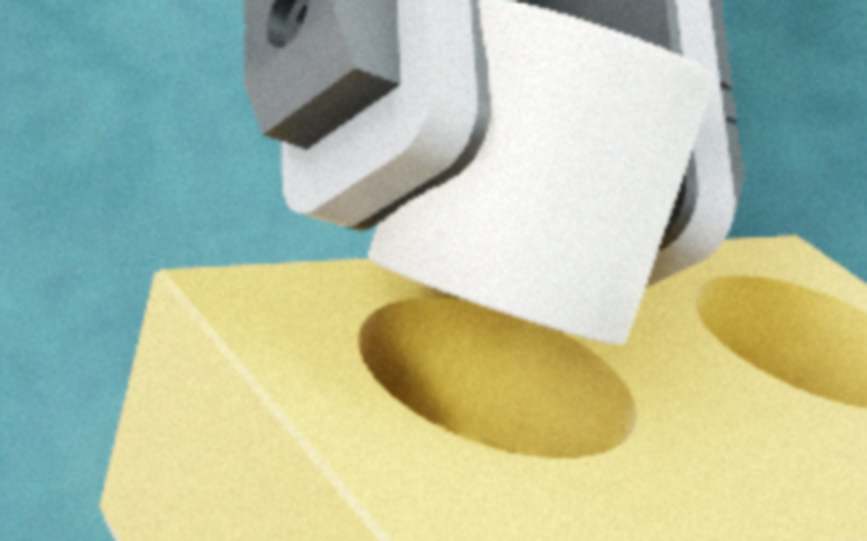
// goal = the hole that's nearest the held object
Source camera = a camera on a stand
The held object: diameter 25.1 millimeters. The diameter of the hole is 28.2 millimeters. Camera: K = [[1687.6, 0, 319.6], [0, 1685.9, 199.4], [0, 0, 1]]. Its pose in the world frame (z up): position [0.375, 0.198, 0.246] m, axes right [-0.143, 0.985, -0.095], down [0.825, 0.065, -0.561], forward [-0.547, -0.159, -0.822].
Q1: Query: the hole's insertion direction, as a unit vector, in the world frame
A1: [0.54, -0.25, -0.81]
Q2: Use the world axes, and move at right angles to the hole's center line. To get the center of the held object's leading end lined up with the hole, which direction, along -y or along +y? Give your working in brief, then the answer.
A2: Move right ≈ 2.4 mm, along [0.20, 0.97, -0.17]
Move farther from the camera ≈ 4.5 mm, along [-0.82, 0.07, -0.57]
y: 2.4 × 0.97 + 4.5 × 0.07 = 2.6 mm
Answer: +y
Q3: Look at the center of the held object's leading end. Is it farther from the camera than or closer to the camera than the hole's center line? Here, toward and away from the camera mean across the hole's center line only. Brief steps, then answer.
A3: Leading end at (495, 300), hole at (497, 372)
Gap along the axis ≈ 9.5 mm
Pushed straight in, it lands at (466, 385)
Its miss has a component of 22.0 px closer to the camera
Scale that way ≈ 4.9 px/mm
Offset = 22.0 / 4.9 = 4.5 mm
Answer: Closer
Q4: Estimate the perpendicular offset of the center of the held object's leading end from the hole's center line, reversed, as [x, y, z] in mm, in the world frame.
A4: [-3.2, 2.7, -3.0]
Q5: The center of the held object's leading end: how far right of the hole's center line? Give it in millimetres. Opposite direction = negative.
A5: -2.4
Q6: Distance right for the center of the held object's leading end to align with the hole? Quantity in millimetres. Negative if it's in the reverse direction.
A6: 2.4
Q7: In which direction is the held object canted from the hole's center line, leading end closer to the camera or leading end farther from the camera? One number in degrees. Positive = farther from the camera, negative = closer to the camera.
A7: -22
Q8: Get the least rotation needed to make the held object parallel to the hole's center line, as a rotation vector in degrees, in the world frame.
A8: [4, 21, -4]
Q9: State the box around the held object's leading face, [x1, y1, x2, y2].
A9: [367, 256, 625, 346]
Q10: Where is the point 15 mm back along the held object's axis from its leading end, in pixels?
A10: (546, 147)
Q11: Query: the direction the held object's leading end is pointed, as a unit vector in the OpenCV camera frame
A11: [-0.32, 0.95, 0.04]
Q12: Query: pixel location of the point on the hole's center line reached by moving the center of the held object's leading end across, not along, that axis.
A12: (526, 289)
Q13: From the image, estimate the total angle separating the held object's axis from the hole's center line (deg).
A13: 22
